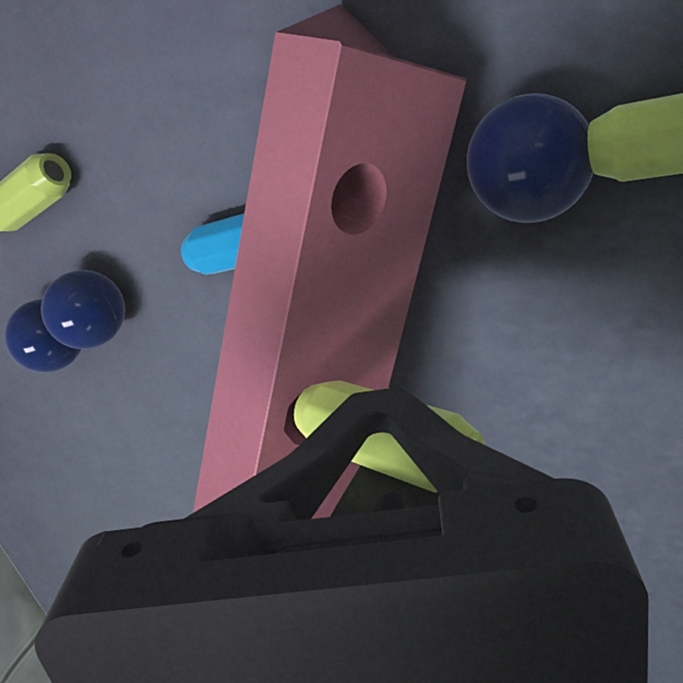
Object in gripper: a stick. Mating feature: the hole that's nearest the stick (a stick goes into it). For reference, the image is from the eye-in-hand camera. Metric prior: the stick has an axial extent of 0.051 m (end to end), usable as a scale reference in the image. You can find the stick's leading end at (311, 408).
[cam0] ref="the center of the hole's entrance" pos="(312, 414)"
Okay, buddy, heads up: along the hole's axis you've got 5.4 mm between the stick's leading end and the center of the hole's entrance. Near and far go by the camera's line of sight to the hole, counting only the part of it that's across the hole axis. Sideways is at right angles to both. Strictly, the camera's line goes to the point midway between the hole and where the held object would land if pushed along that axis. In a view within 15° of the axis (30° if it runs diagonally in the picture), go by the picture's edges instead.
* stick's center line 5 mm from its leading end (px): (324, 412)
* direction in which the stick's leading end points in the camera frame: [-0.75, -0.18, 0.64]
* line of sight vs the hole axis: 48°
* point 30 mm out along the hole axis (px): (380, 465)
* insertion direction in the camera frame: [-0.62, -0.37, 0.69]
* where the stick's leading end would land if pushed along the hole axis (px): (299, 400)
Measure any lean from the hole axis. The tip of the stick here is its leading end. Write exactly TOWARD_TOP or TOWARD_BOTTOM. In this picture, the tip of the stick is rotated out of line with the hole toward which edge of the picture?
TOWARD_BOTTOM
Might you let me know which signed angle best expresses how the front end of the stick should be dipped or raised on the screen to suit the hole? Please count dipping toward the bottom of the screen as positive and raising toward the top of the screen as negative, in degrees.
-14°
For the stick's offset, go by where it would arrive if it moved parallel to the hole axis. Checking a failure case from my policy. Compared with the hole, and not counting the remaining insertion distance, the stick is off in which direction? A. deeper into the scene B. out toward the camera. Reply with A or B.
B
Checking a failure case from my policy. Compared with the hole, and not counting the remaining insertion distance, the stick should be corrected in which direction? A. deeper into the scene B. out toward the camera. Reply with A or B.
A
